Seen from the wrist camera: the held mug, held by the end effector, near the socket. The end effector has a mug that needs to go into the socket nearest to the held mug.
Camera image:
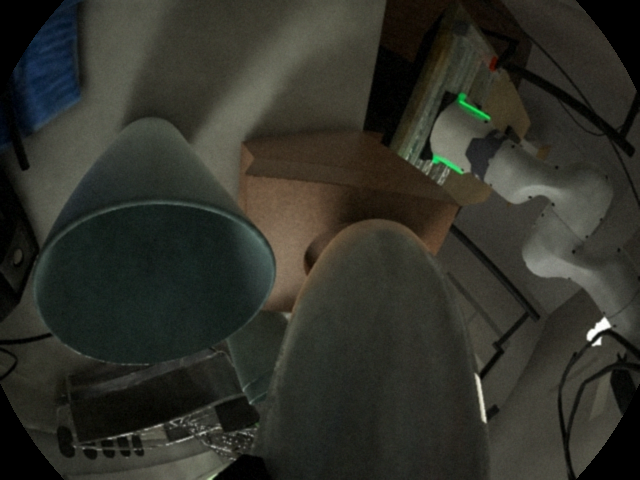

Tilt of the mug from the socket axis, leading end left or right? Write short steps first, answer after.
Leading end at (375, 255)
50 mm back along its center line: (376, 321)
If it were straight, that would be at (393, 317)
The difference has a component of 17.8 px left
At about 1.9 px/mm, that's 17.8 / 1.9 = 9.4 mm
Its tail end leans asin(9.4 / 50) = 11° that way, so its leading end points right
Final answer: Right
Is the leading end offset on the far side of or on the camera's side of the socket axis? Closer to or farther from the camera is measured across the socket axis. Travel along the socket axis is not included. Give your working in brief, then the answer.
Leading end at (375, 255), socket at (352, 263)
Gap along the axis ≈ 11.4 mm
Pushed straight in, it lands at (371, 245)
Its miss has a component of 12.7 px towards the camera
Scale that way ≈ 1.04 px/mm
Offset = 12.7 / 1.04 = 12.2 mm
Final answer: Camera's side
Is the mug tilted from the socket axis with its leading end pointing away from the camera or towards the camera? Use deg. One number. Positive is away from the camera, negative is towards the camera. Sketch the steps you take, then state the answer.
Leading end at (375, 255)
50 mm back along its center line: (376, 321)
If it were straight, that would be at (393, 317)
The difference has a component of 1.5 px away from the camera
At about 0.99 px/mm, that's 1.5 / 0.99 = 1.5 mm
Its tail end leans asin(1.5 / 50) = 2° that way, so its leading end points towards the camera
Final answer: -2
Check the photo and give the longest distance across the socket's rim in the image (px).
97
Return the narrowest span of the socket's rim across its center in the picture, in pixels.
71
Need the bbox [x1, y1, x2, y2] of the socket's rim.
[303, 222, 399, 295]
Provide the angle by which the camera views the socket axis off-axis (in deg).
43
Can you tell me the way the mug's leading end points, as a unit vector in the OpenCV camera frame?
[0.14, -0.66, 0.74]
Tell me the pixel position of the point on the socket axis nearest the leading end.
(354, 274)
